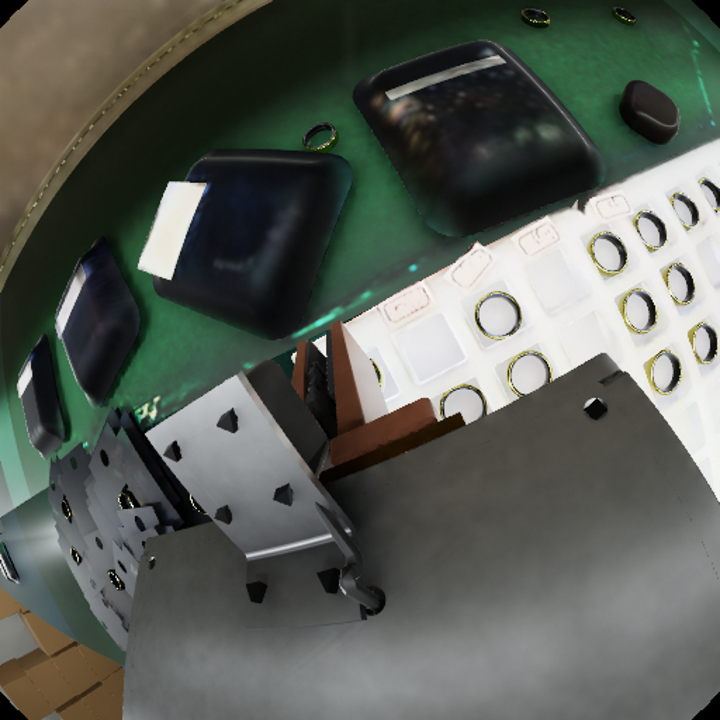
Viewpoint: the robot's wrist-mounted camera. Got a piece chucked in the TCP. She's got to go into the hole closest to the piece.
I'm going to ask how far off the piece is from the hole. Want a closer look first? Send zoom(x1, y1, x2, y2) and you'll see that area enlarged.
zoom(300, 310, 450, 460)
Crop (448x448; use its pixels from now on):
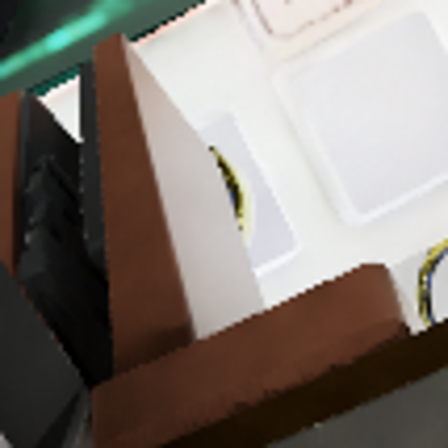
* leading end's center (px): [183, 215]
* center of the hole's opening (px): [190, 212]
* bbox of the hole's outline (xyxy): [84, 98, 302, 323]
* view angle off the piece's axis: 19°
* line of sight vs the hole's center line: 16°
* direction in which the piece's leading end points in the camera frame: [0.32, 0.12, 0.94]
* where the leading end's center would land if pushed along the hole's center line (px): [195, 212]

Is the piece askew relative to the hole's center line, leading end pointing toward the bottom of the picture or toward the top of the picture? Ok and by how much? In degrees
down, 7°

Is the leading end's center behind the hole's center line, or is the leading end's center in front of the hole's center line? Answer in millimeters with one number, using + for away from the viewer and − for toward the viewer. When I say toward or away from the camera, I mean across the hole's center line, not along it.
-1
